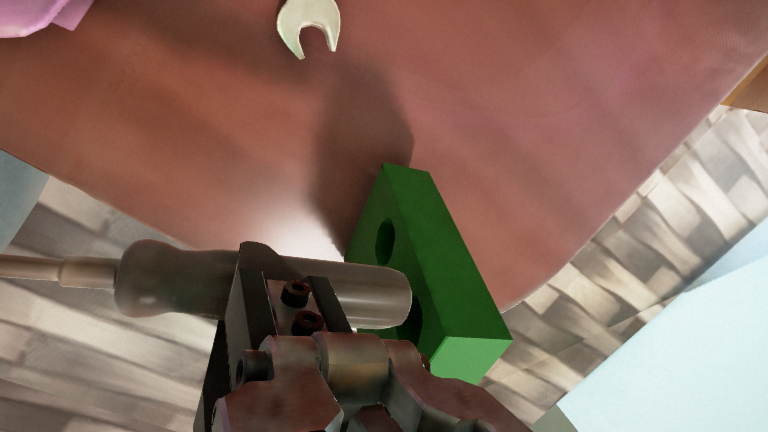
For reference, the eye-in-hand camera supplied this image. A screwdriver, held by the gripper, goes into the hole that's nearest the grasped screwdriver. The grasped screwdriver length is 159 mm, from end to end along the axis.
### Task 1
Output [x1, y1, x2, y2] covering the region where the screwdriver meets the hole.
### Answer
[130, 32, 530, 432]
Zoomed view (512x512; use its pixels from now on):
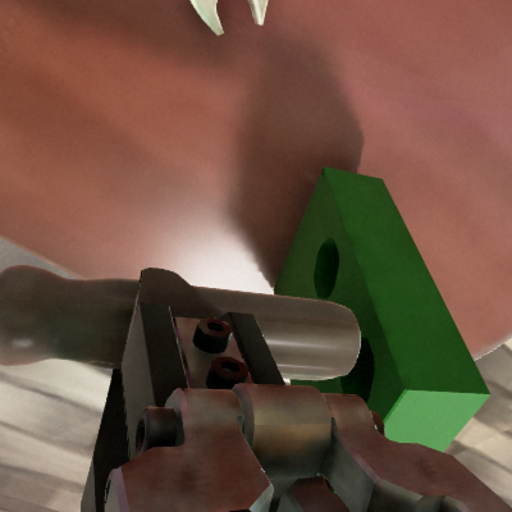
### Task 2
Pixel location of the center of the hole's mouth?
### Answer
[356, 370]
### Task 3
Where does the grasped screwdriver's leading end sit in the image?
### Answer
[349, 342]
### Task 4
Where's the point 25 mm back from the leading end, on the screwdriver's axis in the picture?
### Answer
[263, 335]
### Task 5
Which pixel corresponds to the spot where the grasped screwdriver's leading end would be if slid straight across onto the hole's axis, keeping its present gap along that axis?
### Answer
[331, 369]
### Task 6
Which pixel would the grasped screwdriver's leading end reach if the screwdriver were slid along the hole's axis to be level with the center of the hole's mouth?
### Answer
[375, 344]
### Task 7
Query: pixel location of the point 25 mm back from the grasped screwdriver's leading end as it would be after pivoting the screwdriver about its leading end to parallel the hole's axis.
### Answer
[259, 334]
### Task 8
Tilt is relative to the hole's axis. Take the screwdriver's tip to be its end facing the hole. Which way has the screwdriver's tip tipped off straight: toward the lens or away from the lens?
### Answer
Away from the lens, by 6°.
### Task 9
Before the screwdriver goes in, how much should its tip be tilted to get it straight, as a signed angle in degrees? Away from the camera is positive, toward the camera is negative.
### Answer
-6°
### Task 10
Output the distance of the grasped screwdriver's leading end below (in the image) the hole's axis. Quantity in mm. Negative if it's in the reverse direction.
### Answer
-7.5
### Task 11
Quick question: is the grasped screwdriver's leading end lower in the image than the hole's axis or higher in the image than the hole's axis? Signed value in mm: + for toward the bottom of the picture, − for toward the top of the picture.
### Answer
-7.5
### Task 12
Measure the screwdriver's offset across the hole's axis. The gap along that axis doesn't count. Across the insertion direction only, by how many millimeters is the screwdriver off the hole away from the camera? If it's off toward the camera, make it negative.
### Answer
-10.9 mm
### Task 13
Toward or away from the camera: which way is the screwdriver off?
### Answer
Toward the camera
